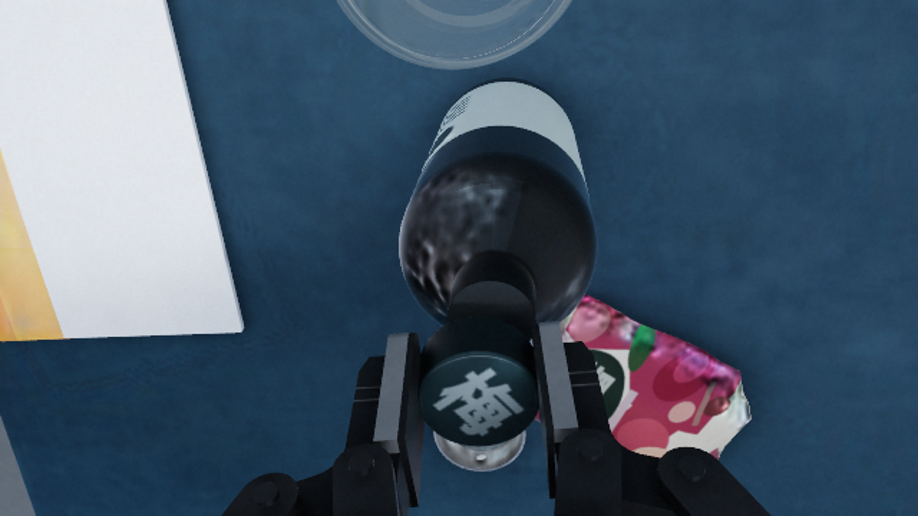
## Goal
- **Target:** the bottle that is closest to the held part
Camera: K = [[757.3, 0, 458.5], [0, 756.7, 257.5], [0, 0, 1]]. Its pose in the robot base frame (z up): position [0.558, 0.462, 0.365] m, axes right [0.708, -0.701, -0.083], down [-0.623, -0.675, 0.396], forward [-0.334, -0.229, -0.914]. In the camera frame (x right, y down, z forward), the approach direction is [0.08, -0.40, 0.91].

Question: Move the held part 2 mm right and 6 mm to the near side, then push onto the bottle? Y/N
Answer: No. Tilt the held part's tail end 5° left and 6° to the near side, pivoting on its leading end. Then make that move, and push it straight on.

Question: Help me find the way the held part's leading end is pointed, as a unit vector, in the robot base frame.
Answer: [0.03, 0.13, -0.99]

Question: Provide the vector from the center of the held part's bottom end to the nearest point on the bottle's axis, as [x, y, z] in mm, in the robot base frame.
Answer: [5.8, 2.1, 0.0]

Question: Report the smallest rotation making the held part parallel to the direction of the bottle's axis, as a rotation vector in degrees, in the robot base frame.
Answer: [-8, 2, 0]

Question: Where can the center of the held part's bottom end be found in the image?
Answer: [478, 364]

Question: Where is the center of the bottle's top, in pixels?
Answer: [491, 321]

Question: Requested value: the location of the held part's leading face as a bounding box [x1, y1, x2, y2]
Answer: [419, 316, 536, 408]

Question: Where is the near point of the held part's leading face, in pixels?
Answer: [483, 316]

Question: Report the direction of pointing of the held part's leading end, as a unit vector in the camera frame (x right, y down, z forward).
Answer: [0.01, -0.50, 0.86]

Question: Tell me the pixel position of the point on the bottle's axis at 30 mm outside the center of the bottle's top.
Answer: [485, 382]

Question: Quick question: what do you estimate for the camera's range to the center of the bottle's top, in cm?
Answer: 20.4 cm

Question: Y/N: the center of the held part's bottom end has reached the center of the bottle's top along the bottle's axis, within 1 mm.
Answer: no

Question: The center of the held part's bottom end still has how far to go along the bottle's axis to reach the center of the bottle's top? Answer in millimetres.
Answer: 13 mm

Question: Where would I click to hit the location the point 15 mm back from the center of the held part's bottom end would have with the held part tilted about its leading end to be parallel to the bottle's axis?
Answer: [474, 397]

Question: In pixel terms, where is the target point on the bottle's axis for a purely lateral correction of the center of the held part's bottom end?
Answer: [488, 345]

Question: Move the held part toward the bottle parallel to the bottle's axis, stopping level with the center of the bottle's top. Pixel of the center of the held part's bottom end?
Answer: [480, 339]
